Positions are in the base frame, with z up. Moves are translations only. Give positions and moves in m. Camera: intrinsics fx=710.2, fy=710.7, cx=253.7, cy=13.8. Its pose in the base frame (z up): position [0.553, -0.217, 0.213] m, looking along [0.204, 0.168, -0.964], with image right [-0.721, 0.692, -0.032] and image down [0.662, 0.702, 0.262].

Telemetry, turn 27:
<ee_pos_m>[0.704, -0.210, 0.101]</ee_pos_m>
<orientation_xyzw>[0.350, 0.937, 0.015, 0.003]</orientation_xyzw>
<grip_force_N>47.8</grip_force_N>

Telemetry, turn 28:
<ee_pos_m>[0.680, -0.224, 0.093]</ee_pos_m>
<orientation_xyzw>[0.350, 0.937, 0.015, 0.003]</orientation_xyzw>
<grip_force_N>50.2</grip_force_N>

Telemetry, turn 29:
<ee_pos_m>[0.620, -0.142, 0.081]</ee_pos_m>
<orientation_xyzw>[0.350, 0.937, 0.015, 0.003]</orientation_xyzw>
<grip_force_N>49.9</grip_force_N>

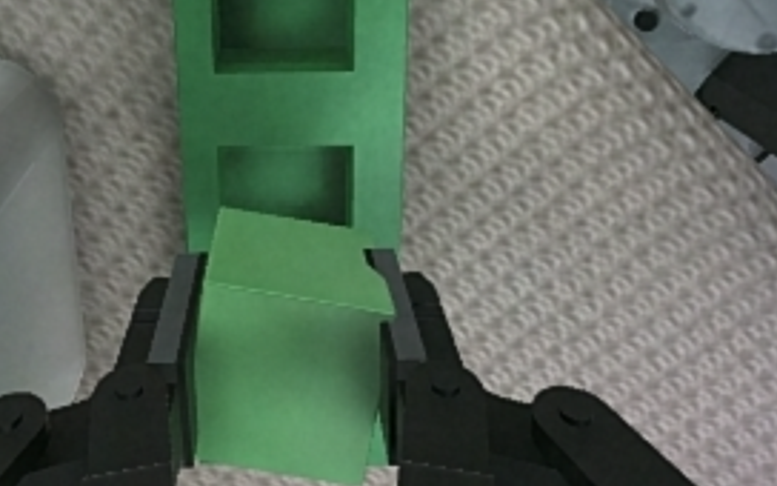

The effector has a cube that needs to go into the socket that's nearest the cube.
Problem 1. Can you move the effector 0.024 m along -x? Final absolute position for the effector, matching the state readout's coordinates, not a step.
[0.596, -0.142, 0.081]

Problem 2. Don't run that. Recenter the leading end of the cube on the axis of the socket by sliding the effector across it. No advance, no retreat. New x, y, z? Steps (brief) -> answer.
Now at [0.620, -0.142, 0.081]
Move by [-0.002, -0.001, 0.000]
x: 0.620 - 0.002 = 0.618
y: -0.142 - 0.001 = -0.143
z: 0.081 + 0.000 = 0.081
=> [0.618, -0.143, 0.081]
